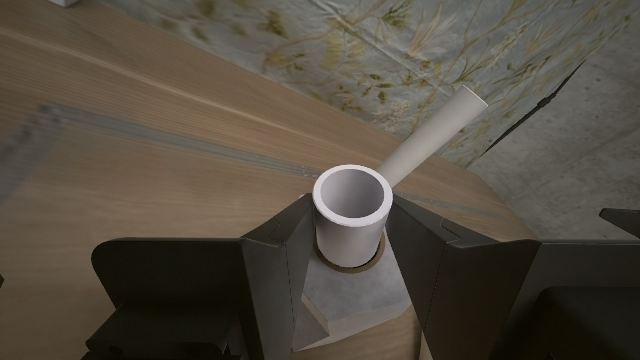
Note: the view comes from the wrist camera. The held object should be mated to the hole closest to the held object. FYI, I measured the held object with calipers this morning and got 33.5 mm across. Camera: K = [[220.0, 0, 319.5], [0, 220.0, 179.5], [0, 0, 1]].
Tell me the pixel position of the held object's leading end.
(347, 237)
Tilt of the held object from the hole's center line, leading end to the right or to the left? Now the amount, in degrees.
left, 1°
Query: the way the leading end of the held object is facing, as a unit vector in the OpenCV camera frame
[0.04, 0.67, 0.74]
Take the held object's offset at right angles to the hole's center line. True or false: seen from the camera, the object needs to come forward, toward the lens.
False
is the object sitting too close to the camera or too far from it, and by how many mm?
too close to the camera, 5.7 mm
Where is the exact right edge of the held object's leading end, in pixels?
(377, 240)
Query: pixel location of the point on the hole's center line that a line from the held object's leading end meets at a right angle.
(348, 228)
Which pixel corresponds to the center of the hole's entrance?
(348, 236)
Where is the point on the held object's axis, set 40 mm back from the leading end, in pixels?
(351, 192)
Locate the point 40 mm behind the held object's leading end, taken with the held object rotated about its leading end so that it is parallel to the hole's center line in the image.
(349, 192)
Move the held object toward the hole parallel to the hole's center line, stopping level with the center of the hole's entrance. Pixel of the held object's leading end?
(346, 245)
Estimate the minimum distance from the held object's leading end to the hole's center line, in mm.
5.7 mm
